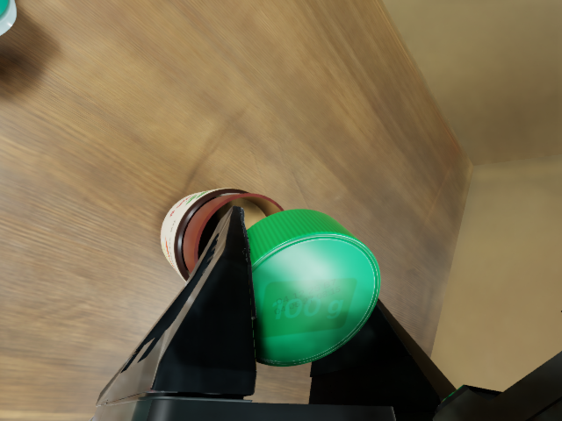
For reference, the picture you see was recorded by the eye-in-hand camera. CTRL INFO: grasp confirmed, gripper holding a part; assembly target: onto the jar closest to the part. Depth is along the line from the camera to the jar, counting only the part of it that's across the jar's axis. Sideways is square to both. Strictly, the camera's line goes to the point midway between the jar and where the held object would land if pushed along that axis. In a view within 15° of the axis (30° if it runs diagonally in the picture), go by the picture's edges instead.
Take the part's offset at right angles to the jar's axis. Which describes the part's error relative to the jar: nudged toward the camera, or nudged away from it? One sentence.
It's nudged away from the camera.
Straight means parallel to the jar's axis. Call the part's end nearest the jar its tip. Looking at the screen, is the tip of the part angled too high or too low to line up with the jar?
Too high
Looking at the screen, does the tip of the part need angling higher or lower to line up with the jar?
Lower
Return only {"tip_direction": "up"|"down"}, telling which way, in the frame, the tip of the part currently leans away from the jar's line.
{"tip_direction": "up"}
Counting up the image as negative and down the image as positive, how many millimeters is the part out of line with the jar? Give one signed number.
+4 mm
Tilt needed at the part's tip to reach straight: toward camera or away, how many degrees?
Toward, 9°
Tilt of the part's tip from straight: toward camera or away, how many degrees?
Away, 9°
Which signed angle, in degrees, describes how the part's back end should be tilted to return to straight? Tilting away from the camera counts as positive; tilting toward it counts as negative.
+9°
